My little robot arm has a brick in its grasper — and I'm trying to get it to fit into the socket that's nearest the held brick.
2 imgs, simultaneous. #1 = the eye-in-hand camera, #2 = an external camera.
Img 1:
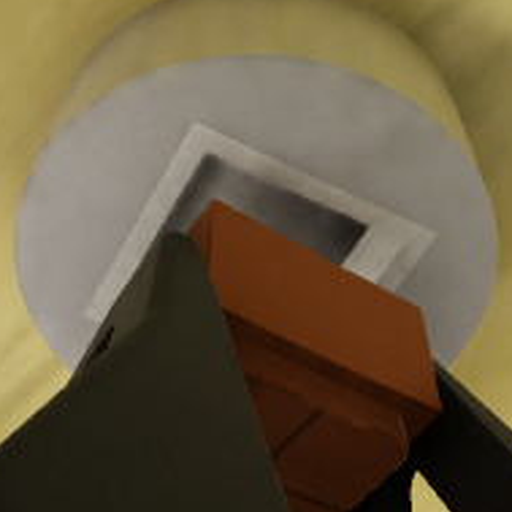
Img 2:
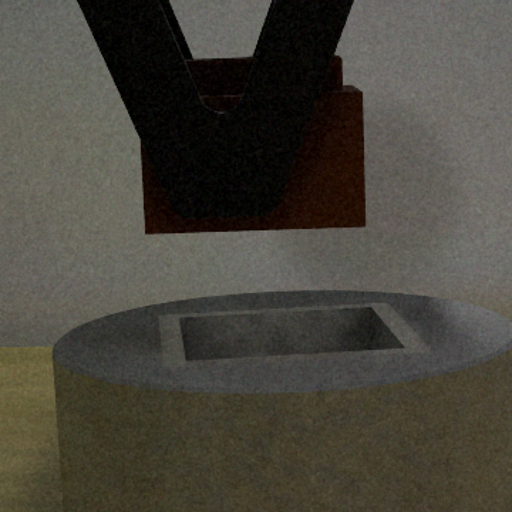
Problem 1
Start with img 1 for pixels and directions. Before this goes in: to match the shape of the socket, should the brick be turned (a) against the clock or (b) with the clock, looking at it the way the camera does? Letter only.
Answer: a
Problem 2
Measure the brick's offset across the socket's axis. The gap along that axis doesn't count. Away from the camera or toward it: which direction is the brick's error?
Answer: Toward the camera.
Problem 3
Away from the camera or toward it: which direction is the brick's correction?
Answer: Away from the camera.
